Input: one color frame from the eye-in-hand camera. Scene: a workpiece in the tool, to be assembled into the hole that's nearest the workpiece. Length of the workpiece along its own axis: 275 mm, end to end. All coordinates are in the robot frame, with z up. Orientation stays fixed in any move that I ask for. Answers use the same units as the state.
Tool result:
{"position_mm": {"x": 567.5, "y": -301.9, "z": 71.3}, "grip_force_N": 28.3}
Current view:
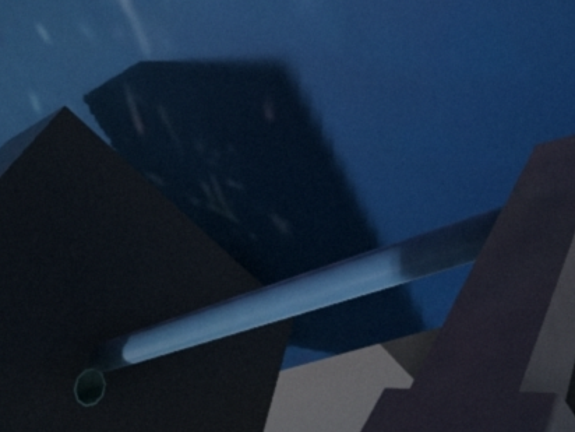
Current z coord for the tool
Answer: 71.3
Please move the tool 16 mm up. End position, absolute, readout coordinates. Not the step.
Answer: {"x": 567.5, "y": -301.9, "z": 87.3}
